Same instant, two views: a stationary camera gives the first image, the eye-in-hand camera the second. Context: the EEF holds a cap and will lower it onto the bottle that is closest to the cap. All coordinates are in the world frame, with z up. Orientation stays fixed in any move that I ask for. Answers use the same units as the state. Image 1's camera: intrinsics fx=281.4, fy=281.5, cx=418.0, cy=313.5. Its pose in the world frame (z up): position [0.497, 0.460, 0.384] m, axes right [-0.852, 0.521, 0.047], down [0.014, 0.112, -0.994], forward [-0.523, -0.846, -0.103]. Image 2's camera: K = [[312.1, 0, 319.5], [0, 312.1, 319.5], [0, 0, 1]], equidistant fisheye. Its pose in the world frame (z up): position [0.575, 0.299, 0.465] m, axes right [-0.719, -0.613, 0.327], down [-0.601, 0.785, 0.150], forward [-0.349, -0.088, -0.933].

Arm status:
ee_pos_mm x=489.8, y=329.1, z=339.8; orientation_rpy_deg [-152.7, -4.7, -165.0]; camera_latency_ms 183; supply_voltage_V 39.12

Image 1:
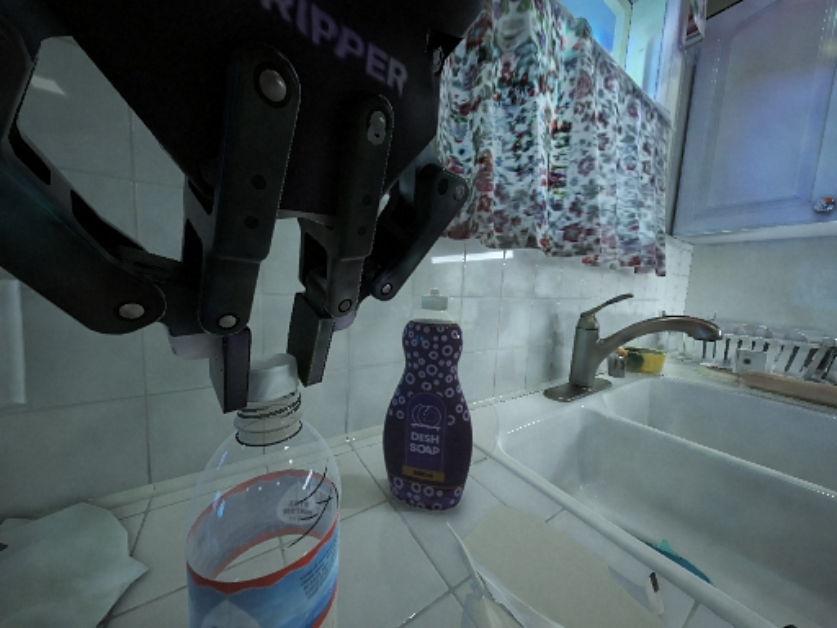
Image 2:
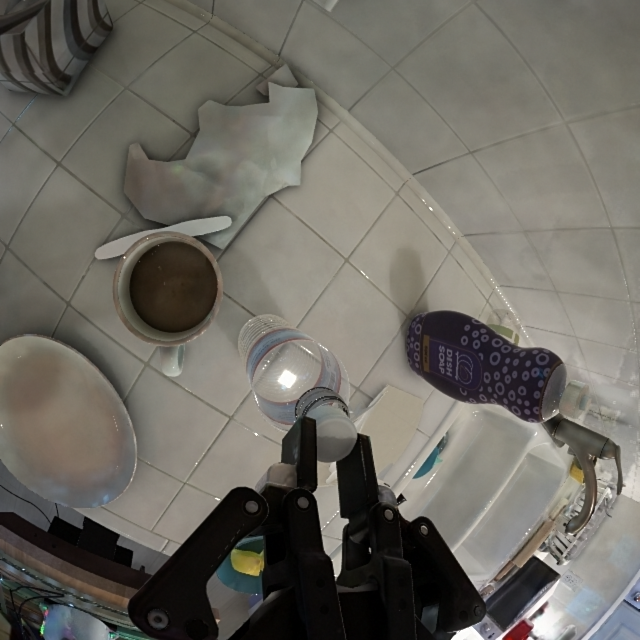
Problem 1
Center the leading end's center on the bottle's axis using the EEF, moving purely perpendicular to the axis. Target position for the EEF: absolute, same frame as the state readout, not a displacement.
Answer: x=488.3, y=325.7, z=339.8
